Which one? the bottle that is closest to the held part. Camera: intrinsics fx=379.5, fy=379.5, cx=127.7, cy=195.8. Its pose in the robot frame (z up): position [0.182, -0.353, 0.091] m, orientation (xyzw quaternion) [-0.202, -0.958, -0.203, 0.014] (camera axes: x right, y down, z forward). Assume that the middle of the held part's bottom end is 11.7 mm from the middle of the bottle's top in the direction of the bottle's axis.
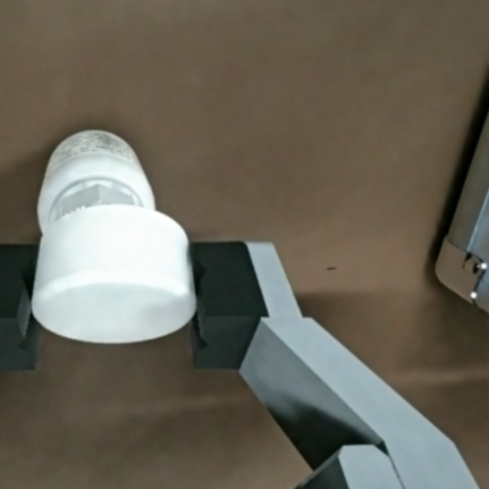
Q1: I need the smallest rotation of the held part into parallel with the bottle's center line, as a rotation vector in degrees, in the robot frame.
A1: [24, -15, 0]

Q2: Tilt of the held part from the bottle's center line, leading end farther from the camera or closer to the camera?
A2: closer

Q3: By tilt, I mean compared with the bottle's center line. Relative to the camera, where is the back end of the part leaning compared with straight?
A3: Away from the camera

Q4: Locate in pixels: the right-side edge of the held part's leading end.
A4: [187, 246]

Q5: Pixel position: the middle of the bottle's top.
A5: [100, 247]

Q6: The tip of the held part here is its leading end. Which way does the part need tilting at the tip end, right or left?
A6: Left

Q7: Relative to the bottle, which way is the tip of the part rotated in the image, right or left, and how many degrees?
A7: Right, 6 degrees

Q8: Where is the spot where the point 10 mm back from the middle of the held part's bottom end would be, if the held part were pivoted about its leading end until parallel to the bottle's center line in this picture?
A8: [119, 276]

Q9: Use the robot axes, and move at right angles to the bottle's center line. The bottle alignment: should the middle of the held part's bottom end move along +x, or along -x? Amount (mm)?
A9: +x, 4.9 mm

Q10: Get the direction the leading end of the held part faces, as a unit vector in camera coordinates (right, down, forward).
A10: [-0.02, -0.77, 0.64]

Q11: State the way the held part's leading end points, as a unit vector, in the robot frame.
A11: [-0.25, -0.40, -0.88]

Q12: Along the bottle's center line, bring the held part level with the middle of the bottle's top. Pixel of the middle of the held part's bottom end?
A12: [110, 222]

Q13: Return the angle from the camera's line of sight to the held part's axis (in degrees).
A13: 58°

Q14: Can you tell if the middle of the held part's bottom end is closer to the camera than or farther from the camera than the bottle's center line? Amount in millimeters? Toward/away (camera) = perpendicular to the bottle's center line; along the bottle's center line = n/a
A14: closer, 6.2 mm

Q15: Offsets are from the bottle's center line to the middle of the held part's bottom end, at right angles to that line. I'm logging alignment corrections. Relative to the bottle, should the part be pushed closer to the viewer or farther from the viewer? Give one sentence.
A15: It should be pushed farther from the viewer.

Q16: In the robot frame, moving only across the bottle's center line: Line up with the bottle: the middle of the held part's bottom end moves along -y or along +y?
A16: +y

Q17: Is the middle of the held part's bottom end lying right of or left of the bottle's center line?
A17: right

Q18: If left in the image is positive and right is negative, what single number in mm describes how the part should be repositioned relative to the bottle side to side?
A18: +3.1 mm

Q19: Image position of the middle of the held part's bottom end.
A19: [114, 248]
